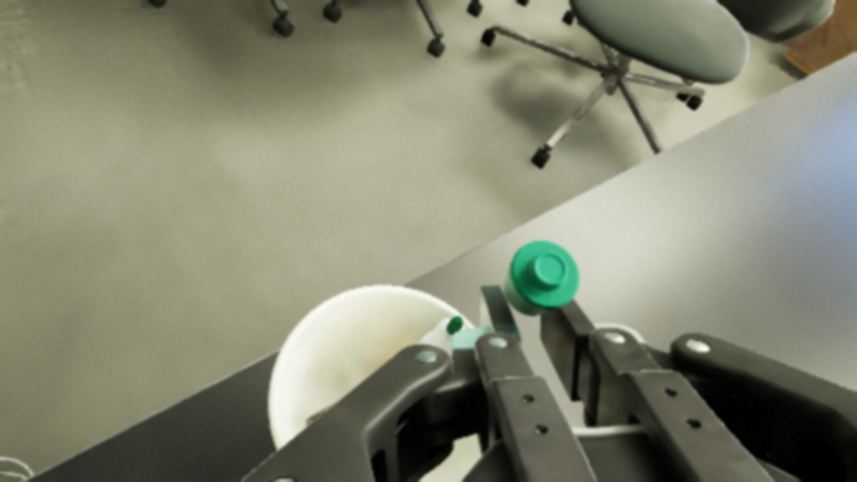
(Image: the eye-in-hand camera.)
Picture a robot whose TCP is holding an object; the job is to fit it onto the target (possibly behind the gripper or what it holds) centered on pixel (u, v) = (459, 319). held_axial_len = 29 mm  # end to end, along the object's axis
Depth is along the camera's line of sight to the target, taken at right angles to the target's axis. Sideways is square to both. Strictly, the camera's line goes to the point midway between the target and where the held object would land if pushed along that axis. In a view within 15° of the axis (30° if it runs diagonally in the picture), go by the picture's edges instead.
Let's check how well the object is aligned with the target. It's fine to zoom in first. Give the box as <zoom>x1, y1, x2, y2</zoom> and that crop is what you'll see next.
<zoom>390, 180, 580, 370</zoom>
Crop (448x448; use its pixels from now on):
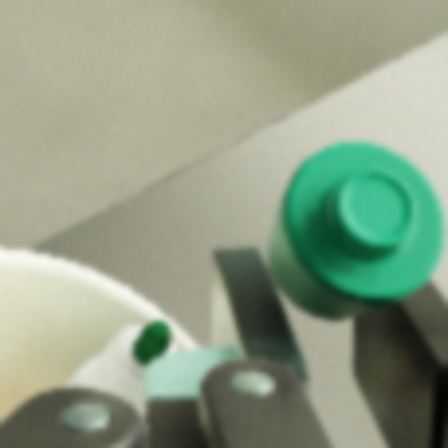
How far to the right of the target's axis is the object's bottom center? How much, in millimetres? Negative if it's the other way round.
12.2
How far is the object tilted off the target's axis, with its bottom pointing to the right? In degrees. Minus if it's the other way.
1.6
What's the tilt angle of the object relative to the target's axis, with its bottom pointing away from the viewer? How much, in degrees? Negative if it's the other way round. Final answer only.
22.7
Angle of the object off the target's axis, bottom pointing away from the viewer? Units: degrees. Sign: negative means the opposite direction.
22.7
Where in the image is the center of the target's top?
(162, 329)
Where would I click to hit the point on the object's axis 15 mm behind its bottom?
(350, 231)
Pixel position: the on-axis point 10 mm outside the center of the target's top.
(183, 298)
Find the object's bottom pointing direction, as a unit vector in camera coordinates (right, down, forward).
[0.00, 0.32, 0.95]
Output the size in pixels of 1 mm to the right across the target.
6.7
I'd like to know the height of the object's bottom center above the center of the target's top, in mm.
28.6 mm
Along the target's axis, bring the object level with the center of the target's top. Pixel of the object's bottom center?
(248, 351)
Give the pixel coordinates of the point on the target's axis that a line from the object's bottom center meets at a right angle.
(228, 232)
